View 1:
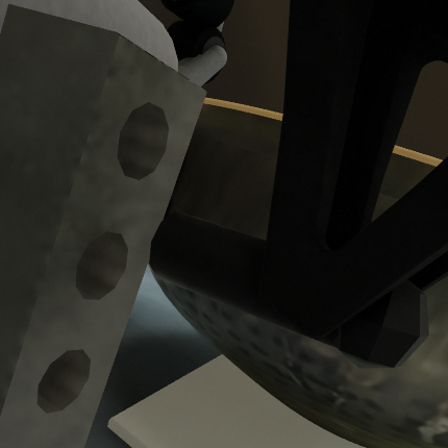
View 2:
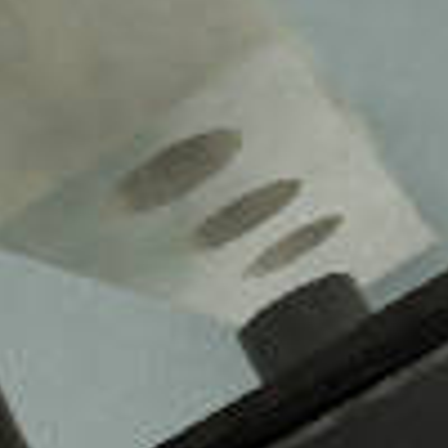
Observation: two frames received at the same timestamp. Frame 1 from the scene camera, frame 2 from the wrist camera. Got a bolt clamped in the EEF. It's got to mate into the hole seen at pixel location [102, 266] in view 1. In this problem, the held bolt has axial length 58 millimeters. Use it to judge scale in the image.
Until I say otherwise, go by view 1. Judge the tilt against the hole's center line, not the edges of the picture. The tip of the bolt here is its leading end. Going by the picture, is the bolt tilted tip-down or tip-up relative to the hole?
tip-down
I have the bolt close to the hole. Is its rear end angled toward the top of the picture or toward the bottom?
Top
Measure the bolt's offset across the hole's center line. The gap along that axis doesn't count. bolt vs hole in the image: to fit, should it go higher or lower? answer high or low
low
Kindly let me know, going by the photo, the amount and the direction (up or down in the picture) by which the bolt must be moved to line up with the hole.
Down, 11.1 mm
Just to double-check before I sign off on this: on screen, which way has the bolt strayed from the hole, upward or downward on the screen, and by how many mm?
Upward, 11.1 mm
